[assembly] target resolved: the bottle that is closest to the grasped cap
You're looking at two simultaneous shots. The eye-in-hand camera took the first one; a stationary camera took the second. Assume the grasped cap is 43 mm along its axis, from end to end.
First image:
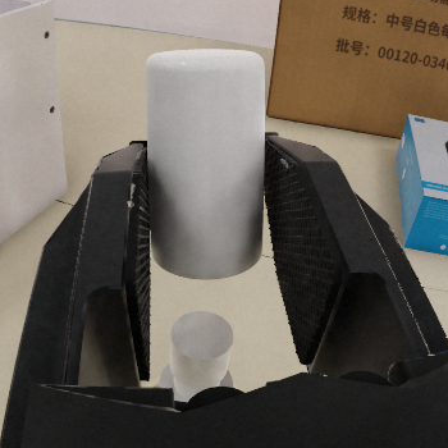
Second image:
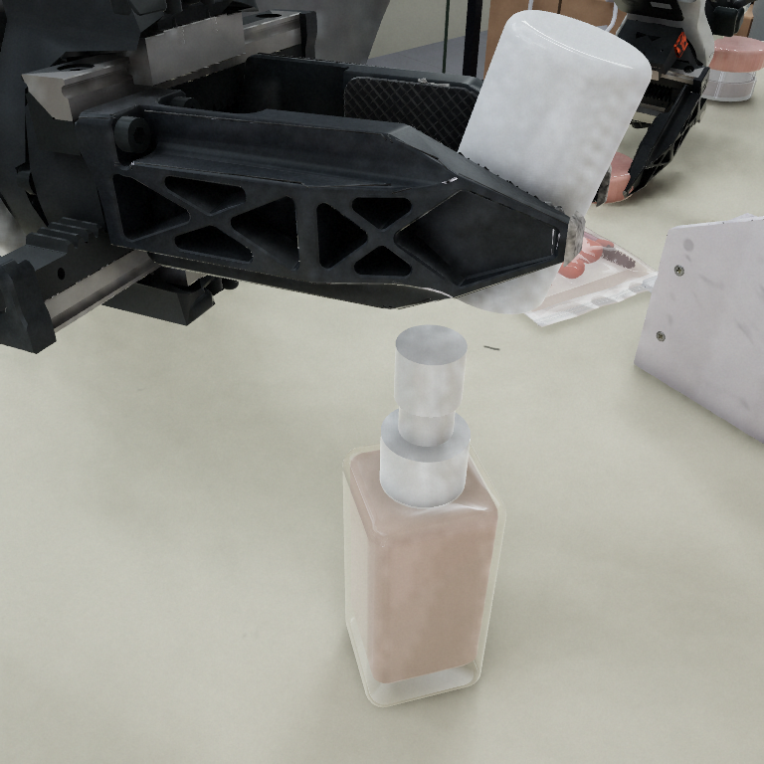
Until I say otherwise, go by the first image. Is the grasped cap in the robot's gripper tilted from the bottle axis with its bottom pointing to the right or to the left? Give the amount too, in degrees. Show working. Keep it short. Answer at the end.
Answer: Bottom at x=206, y=251
30 mm back along its center line: x=205, y=116
If it were straight, that would be at x=218, y=130
The difference has a component of 14.8 px to the left
At about 5.26 px/mm, that's 14.8 / 5.26 = 2.8 mm
Its top leans asin(2.8 / 30) = 5° that way, so its bottom points to the right
Final answer: 5° right
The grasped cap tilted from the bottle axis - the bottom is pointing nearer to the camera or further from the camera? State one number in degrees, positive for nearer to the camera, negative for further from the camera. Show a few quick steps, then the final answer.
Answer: If it were straight, the grasped cap would be seen about 47° from end-on
It's seen about 61° from end-on
Its top leans 61 - 47 = 14° further from the camera, so its bottom points nearer to the camera
Final answer: 14
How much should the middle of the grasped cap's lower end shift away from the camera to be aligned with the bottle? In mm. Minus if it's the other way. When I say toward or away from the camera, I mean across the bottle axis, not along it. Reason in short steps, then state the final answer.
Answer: The first image: bottom at x=206, y=251, bottle at x=202, y=332
The second image: bottom at x=482, y=274, bottle at x=431, y=340
Let g be the gap along the axis, d the offset away from the first image's camera, and s the offset to the right in the first image
s ≈ -0.9 mm
In the first image it looks 17.7 mm out along the axis: 0.6 g + 0.8 d + 0.01 s = 17.7
In the second image it looks 12.6 mm out along the axis: 0.83 g - 0.26 d - 0.49 s = 12.6
Solving: g = 17.5 mm, d = 9.0 mm
Final answer: -9.0
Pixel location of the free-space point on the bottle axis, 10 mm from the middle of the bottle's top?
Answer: x=205, y=305
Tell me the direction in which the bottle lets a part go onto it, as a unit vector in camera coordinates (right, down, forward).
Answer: [-0.06, 0.89, 0.46]
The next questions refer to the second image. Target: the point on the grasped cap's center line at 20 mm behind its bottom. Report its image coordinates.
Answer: x=524, y=174
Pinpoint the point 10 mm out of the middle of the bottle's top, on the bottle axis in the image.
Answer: x=434, y=297
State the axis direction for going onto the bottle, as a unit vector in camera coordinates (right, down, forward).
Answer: [-0.02, 0.80, 0.60]
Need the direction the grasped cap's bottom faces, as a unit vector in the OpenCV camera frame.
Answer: [-0.27, 0.73, 0.62]
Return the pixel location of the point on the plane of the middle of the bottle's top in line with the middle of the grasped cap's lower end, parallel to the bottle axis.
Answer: x=473, y=353
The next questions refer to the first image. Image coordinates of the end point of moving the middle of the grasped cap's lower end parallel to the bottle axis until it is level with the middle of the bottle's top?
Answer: x=201, y=303
